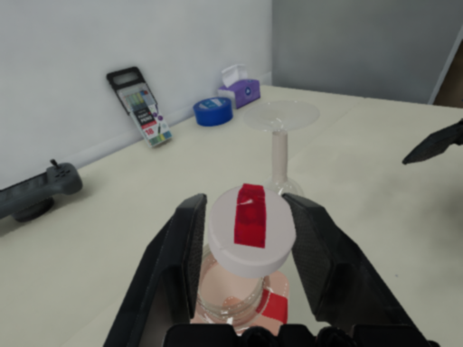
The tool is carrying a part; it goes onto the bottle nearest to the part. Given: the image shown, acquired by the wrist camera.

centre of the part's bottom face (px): [249, 233]
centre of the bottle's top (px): [225, 267]
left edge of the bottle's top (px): [189, 276]
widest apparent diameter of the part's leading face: 85 px
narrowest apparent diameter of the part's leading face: 79 px
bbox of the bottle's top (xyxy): [189, 236, 263, 309]
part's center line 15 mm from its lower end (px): [253, 218]
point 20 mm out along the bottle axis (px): [218, 243]
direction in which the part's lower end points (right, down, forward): [-0.03, 0.64, 0.76]
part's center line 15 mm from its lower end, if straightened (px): [246, 212]
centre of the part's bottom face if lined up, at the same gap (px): [222, 256]
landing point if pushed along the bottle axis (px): [251, 245]
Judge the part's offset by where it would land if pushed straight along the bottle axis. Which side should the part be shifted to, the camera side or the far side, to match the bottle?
The camera side, 9 mm.
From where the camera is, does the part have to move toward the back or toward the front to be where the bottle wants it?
front
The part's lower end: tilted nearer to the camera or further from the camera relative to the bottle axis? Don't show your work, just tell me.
further
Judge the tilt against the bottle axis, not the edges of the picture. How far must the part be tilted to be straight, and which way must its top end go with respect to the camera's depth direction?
14 degrees, top end away from the camera
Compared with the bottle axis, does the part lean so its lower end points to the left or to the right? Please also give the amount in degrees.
left, 7°
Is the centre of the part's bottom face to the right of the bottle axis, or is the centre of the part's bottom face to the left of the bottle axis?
right
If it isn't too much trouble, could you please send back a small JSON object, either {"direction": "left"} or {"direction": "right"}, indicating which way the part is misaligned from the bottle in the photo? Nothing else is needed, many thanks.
{"direction": "right"}
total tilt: 16°
